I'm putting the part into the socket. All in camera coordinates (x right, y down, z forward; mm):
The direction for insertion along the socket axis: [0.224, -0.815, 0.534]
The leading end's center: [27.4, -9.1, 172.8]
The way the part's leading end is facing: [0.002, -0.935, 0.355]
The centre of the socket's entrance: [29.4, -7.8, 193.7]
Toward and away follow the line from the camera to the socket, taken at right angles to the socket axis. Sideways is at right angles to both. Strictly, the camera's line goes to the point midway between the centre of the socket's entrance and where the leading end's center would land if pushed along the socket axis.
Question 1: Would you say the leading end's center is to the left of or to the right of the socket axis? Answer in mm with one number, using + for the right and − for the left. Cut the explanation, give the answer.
+0.8
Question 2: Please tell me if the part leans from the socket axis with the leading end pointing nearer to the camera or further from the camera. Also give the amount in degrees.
13 degrees nearer
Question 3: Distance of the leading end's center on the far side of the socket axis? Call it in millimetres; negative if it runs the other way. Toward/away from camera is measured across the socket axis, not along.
-18.1
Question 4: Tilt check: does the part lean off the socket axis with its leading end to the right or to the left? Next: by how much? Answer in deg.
12 degrees left
